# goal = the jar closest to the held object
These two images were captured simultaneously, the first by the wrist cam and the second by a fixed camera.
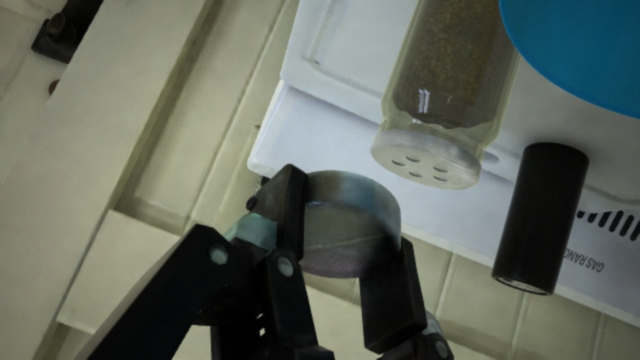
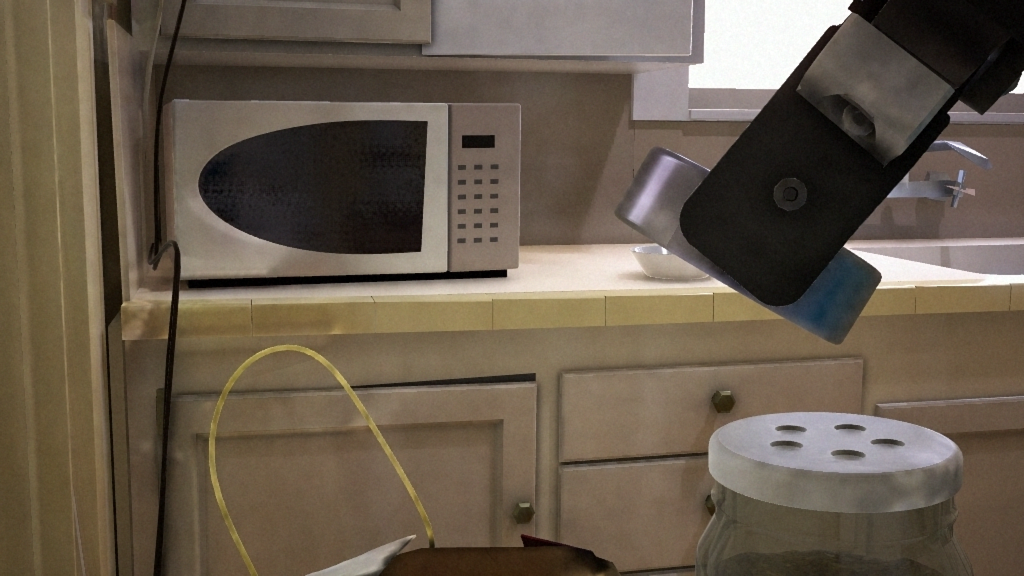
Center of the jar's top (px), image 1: [421, 169]
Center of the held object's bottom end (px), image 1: [336, 212]
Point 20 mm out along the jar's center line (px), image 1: [403, 222]
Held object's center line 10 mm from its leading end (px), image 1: [334, 235]
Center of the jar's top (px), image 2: [832, 439]
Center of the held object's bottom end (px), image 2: [723, 279]
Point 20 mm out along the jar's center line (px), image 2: [834, 314]
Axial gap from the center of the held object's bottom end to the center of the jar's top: 2.35 cm
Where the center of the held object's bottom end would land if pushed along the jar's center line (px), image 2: [723, 412]
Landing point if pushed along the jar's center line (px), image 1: [358, 152]
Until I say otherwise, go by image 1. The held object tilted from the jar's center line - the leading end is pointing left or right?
Left
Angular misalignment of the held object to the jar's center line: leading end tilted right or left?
Left
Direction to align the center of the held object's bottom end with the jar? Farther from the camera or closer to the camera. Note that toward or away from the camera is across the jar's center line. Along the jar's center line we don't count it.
Closer
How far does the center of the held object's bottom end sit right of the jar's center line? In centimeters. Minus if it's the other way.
-2.28
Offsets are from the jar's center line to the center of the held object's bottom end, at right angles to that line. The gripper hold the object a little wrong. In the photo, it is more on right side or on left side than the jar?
Left side
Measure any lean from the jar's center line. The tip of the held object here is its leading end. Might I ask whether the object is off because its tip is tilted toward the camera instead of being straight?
No
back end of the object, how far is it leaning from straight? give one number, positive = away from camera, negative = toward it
-28°
